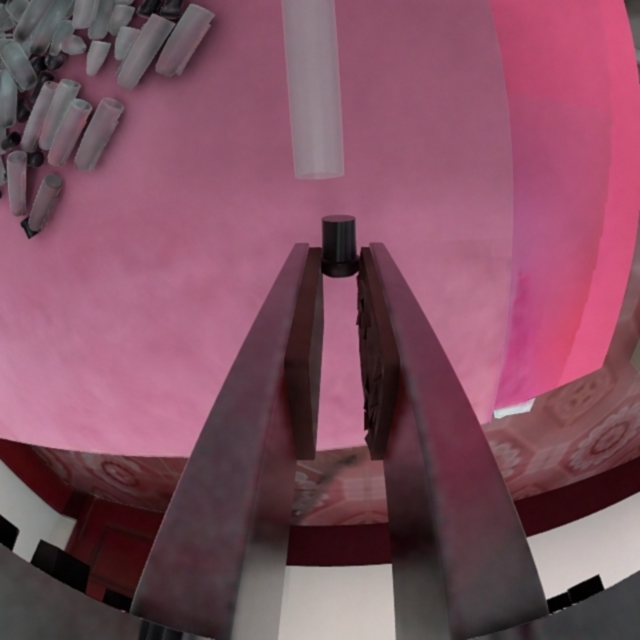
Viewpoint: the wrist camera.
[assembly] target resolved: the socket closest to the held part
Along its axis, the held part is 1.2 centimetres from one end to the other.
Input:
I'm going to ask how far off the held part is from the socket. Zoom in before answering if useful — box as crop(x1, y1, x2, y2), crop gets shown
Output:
crop(270, 150, 420, 300)
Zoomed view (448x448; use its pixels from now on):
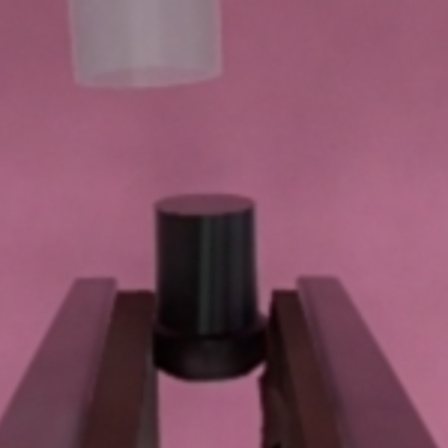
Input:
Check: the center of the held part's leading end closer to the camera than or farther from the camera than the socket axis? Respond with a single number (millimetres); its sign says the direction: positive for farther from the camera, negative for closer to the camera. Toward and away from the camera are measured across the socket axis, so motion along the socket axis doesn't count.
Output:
0
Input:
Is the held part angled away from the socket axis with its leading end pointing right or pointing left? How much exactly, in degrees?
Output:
Right, 0.7°
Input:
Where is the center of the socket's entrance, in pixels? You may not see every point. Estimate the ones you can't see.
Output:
(147, 75)
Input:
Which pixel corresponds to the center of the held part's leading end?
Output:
(204, 203)
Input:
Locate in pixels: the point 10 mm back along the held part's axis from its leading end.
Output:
(208, 339)
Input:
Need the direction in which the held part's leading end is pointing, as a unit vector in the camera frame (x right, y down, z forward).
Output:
[-0.05, -0.87, -0.50]
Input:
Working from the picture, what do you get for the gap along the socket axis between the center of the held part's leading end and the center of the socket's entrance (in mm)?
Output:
9 mm
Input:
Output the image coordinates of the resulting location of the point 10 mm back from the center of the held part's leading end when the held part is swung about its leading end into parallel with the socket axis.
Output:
(209, 336)
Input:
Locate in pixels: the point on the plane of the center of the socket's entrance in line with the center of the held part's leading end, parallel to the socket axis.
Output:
(198, 72)
